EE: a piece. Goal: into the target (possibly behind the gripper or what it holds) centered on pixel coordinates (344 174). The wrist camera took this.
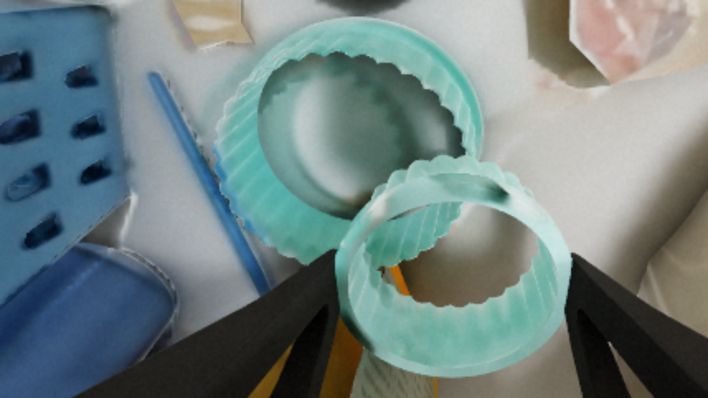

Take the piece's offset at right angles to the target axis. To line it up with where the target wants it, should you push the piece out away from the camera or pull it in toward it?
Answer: Pull in
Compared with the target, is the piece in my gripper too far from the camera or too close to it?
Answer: It's too far from the camera.
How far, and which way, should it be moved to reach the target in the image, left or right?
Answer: 38.6 mm left
